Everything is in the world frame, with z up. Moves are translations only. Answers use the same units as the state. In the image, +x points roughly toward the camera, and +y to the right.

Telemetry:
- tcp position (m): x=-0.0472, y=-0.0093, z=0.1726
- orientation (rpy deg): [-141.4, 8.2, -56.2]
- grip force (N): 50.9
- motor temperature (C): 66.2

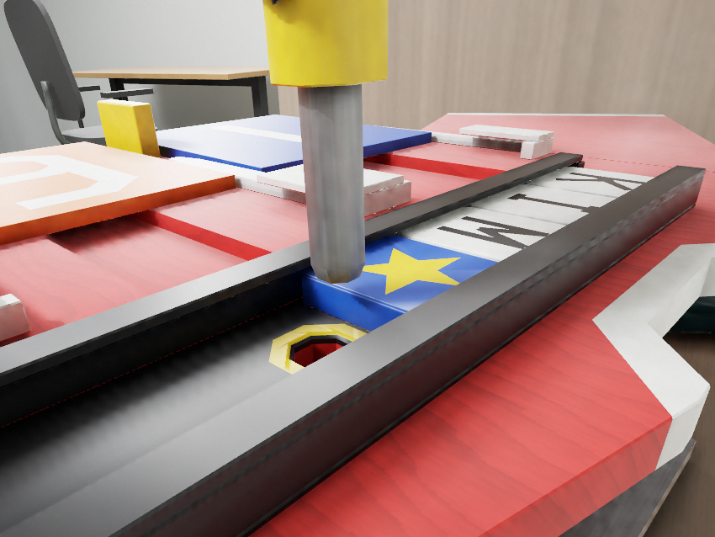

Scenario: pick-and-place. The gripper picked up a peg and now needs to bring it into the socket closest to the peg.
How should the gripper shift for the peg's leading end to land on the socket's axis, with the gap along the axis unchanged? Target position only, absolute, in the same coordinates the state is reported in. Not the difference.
x=-0.0410, y=-0.0115, z=0.1726
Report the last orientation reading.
[-141.4, 8.2, -56.2]
